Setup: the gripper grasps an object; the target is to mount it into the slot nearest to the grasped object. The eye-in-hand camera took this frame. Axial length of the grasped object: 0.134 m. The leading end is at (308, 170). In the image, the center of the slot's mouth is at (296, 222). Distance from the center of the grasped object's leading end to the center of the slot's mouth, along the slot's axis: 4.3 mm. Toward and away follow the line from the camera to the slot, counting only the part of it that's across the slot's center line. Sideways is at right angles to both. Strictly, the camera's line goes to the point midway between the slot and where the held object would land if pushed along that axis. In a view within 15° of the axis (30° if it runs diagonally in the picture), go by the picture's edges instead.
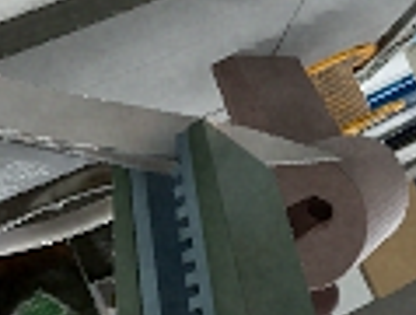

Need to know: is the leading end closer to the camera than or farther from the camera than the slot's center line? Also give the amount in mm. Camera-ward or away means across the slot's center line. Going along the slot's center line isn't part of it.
Closer, 11.2 mm
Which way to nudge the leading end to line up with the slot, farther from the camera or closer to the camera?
Farther
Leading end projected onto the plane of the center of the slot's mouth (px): (313, 168)
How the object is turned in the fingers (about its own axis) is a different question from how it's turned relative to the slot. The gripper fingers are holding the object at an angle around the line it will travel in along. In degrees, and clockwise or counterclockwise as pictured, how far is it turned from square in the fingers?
5 degrees, clockwise
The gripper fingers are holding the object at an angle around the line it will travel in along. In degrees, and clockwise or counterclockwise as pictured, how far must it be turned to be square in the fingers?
5 degrees, counterclockwise
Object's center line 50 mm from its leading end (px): (229, 155)
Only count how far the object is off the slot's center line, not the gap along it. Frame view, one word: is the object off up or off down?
up
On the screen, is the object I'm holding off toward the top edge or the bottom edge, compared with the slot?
top
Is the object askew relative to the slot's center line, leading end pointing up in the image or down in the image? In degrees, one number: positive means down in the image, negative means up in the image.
10
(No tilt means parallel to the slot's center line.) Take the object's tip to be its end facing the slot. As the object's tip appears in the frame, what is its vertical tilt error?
Tip tilted down
